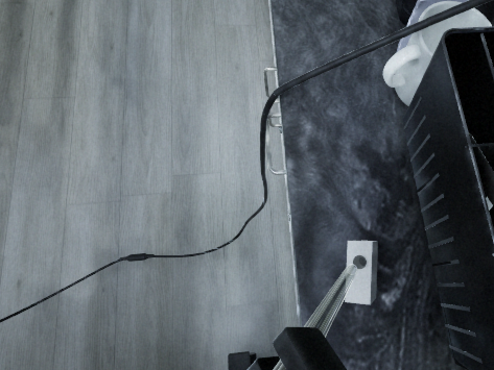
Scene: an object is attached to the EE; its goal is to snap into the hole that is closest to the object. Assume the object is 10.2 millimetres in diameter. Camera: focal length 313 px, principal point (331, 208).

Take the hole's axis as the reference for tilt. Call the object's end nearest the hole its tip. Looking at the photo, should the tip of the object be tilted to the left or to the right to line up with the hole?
To the right.
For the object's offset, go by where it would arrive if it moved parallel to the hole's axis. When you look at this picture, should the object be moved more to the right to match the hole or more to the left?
right
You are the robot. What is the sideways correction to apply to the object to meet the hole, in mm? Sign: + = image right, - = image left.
+5 mm
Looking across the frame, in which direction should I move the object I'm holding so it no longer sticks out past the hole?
To the right.
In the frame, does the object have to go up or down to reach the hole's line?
It has to go up in the frame.
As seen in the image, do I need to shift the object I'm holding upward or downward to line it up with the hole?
upward
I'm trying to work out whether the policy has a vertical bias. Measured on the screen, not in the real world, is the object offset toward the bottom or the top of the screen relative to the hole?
Bottom
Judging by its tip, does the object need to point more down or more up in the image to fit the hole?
down
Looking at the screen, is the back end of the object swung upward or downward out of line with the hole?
downward
